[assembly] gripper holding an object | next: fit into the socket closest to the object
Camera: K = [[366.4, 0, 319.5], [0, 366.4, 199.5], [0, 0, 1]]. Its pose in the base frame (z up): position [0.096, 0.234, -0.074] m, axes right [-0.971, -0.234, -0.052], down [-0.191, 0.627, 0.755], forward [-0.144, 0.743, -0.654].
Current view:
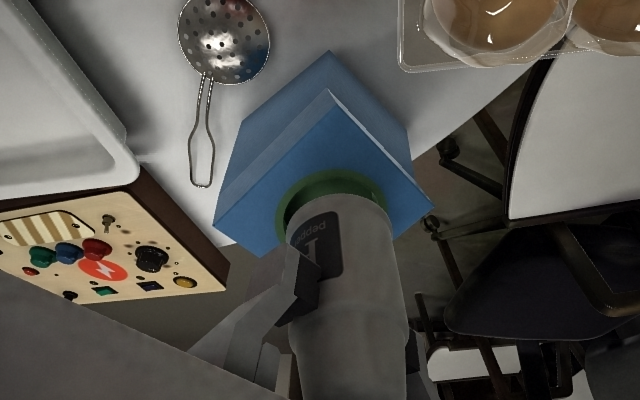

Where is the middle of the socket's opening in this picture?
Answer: x=332, y=220
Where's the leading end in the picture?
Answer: x=339, y=236
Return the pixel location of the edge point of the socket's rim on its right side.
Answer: x=379, y=206
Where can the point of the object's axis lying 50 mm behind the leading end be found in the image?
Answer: x=349, y=339
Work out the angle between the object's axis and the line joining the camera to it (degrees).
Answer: 42°
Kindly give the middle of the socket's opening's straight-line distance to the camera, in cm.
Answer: 17.5 cm
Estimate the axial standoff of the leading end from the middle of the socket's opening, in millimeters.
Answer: 17 mm
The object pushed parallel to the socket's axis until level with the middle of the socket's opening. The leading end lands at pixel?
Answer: x=332, y=215
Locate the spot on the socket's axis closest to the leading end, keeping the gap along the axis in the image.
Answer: x=338, y=241
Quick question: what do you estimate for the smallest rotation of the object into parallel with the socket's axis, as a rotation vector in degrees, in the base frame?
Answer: [7, -5, -1]
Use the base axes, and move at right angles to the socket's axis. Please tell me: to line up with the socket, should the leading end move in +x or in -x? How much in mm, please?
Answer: -x, 1 mm
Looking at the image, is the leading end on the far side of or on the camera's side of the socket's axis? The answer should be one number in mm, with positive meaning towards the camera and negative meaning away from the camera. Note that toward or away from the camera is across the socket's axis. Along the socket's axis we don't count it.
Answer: 3
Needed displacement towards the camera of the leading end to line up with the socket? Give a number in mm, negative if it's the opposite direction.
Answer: -3
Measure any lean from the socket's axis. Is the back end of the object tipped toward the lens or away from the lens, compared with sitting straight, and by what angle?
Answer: Away from the lens, 4°
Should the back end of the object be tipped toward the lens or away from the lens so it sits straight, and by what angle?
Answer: Toward the lens, 4°
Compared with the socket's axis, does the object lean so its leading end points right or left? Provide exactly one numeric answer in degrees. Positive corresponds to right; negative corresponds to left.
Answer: 8
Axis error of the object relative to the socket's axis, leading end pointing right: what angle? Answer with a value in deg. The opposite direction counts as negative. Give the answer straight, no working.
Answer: 8
